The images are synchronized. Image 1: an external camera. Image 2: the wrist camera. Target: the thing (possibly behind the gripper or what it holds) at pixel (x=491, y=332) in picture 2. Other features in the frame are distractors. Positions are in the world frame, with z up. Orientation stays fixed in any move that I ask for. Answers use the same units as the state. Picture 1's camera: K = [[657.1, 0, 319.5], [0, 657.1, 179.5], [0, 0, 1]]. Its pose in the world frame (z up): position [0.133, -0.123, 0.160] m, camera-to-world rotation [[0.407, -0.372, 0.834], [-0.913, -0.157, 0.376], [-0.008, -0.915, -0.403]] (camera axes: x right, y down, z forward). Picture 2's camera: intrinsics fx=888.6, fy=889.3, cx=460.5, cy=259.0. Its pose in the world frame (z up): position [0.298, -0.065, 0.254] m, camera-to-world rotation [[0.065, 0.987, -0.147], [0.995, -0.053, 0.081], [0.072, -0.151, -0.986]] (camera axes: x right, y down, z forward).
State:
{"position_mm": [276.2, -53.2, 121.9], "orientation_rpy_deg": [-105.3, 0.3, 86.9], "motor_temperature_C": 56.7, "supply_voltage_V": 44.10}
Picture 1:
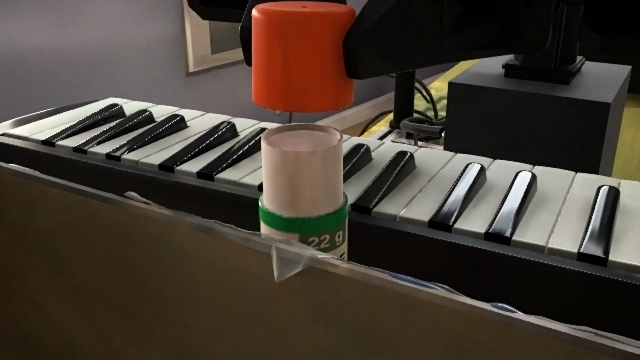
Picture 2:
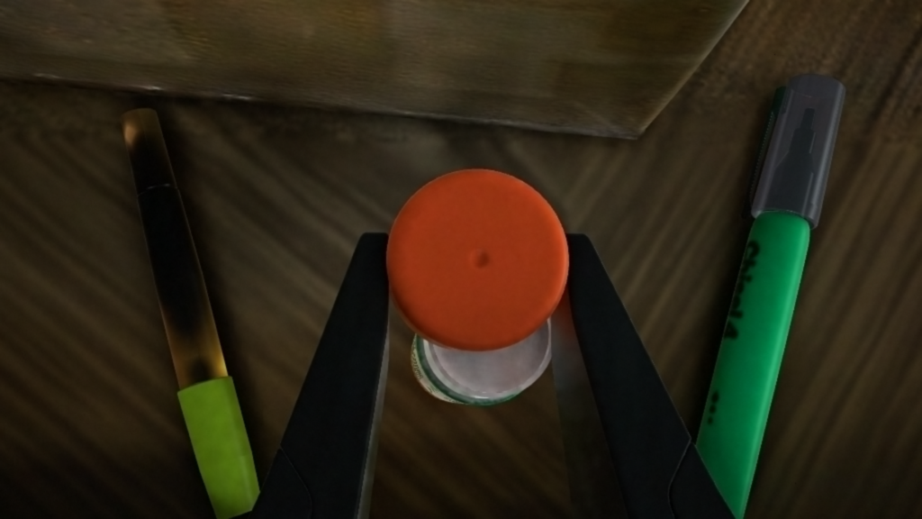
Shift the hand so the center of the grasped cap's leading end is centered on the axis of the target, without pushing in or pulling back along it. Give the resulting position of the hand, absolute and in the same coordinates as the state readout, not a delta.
[285.5, -48.2, 121.9]
